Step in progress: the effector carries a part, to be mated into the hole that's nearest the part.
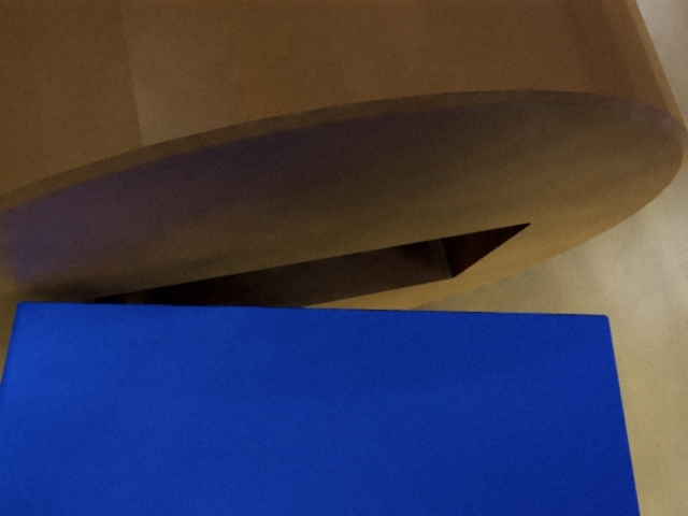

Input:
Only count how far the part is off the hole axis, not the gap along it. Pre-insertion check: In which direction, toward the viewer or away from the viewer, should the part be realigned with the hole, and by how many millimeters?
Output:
Away from the viewer, 13.7 mm
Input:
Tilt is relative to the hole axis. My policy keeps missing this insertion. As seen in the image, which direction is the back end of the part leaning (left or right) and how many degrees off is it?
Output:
Left, 13.3 degrees
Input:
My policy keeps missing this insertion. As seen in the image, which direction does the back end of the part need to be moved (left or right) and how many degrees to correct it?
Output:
Right, 13.3 degrees
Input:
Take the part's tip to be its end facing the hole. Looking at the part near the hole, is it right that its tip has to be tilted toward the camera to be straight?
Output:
Yes
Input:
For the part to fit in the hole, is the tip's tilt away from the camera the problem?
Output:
Yes
